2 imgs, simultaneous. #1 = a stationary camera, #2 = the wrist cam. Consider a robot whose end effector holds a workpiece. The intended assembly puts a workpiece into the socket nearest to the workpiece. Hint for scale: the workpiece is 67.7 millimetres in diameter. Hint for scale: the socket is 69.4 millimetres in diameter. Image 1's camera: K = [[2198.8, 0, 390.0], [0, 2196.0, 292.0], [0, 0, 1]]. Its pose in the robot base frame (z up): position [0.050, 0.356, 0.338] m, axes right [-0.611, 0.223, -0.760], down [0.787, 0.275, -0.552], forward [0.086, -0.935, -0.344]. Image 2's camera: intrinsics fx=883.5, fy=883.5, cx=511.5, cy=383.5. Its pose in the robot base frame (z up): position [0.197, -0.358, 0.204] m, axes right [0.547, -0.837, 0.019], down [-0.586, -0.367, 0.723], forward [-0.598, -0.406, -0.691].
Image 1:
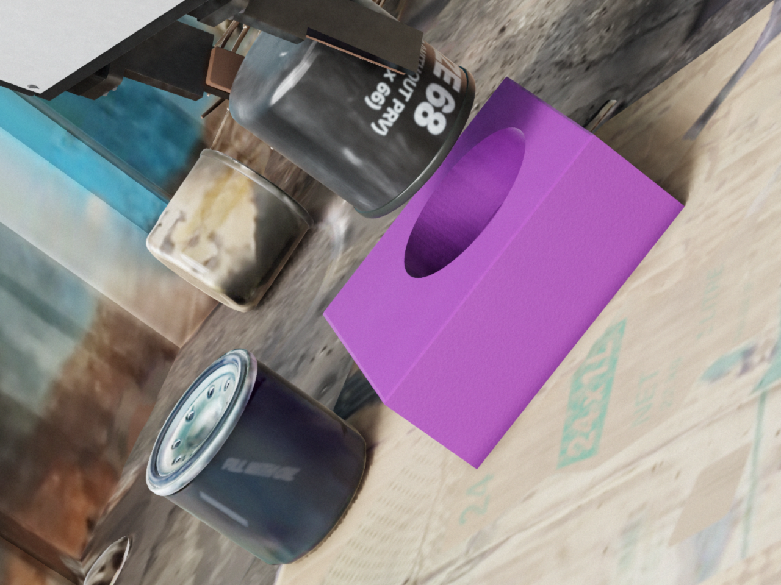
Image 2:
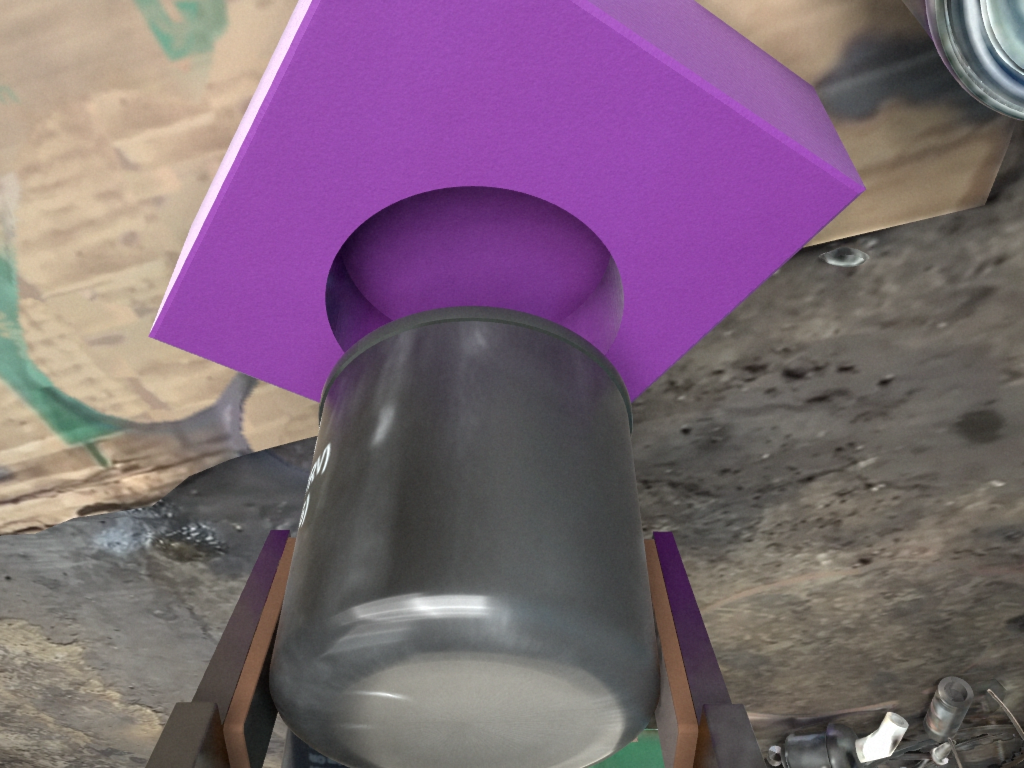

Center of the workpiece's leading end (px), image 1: (419, 146)
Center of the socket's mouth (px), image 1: (463, 202)
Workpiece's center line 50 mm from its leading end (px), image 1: (317, 70)
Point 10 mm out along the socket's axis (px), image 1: (443, 187)
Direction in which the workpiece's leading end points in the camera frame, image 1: [0.76, 0.54, 0.37]
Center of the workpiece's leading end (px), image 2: (476, 418)
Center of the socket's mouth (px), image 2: (475, 312)
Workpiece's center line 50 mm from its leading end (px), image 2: (468, 622)
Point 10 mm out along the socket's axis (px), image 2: (475, 341)
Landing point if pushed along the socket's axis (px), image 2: (477, 337)
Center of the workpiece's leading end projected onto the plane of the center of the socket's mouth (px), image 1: (471, 185)

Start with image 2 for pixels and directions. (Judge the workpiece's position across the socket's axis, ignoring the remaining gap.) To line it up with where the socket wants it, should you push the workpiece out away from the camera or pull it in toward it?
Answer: Pull in

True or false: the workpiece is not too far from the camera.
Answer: False

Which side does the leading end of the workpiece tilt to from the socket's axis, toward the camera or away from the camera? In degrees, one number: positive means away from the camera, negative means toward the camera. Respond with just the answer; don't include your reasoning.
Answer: 1

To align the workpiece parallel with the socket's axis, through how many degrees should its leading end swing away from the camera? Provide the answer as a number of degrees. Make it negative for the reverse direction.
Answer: -1

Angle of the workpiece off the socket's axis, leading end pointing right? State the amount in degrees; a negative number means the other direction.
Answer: 1

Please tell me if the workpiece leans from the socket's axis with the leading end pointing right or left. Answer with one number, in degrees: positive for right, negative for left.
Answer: 1

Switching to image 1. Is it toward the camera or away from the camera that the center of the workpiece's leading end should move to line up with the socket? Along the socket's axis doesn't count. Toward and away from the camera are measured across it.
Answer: Toward

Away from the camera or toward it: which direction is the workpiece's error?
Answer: Away from the camera.
